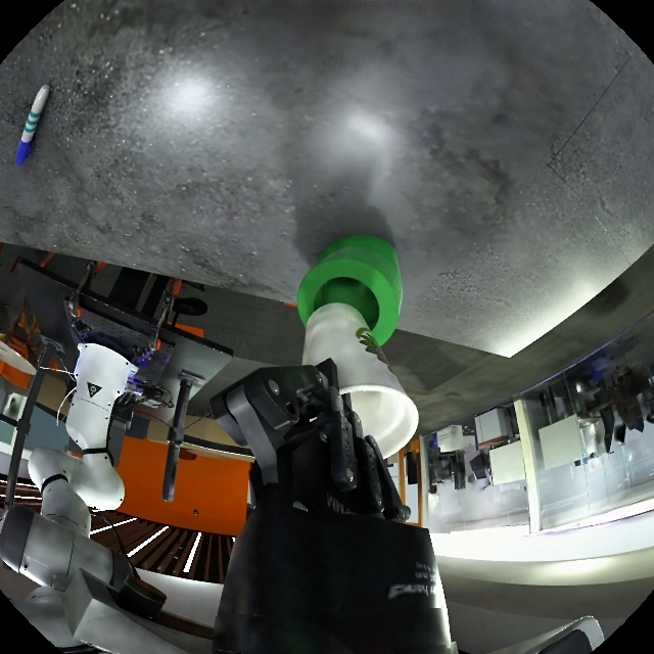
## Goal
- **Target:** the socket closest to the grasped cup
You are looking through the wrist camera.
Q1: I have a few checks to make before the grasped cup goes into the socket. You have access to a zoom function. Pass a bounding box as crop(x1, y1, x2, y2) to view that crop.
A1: crop(200, 220, 400, 420)
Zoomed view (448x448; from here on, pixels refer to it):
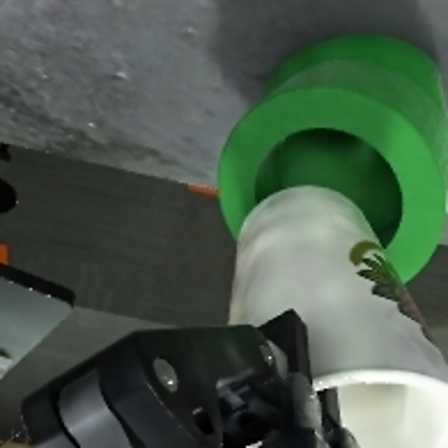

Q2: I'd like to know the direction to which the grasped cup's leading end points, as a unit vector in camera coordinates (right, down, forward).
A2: [-0.08, -0.50, 0.86]

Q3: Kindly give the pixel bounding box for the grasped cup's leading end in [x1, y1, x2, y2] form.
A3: [238, 184, 368, 297]

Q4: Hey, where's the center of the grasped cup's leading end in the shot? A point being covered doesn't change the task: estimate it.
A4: (303, 243)

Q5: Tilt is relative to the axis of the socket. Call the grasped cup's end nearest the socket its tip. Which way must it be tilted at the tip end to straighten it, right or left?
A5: right

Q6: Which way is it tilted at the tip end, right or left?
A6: left

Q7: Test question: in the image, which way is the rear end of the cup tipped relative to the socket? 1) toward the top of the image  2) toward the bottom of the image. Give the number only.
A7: 2

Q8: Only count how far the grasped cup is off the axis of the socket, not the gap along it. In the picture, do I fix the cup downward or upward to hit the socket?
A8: Fix it upward in the picture.

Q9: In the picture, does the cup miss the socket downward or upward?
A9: It misses downward in the picture.

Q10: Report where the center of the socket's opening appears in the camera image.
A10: (326, 201)
